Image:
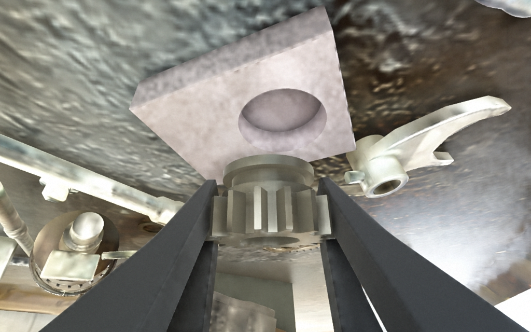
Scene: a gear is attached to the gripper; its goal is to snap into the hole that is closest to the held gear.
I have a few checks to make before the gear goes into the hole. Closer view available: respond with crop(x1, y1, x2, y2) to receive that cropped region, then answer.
crop(70, 30, 350, 310)
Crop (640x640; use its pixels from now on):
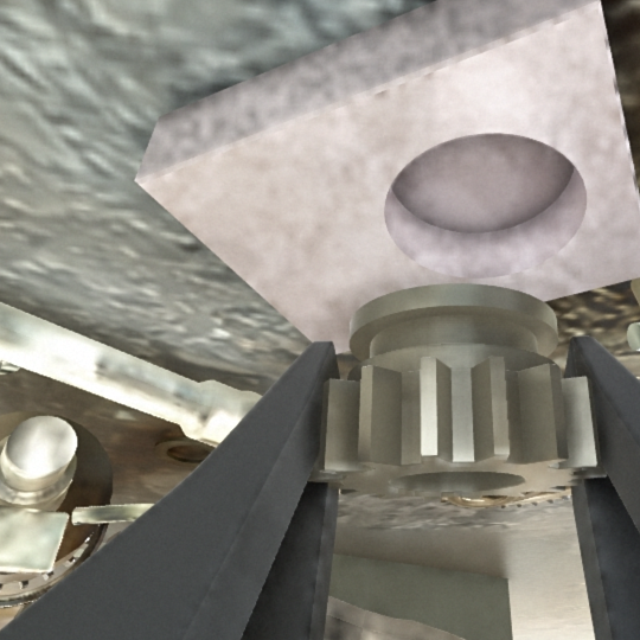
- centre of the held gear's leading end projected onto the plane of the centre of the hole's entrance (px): [449, 245]
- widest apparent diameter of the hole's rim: 203 px
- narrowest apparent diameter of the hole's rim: 144 px
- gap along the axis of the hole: 16.3 mm
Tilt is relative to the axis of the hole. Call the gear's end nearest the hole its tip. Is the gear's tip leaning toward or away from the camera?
It's leaning toward the camera.
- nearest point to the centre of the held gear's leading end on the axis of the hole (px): [493, 300]
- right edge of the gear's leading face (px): [556, 324]
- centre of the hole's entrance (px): [485, 215]
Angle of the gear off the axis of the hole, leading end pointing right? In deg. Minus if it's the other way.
1.5
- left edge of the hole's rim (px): [385, 222]
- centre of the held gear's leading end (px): [453, 328]
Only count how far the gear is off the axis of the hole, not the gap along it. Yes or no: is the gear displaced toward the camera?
No
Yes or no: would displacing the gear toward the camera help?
Yes
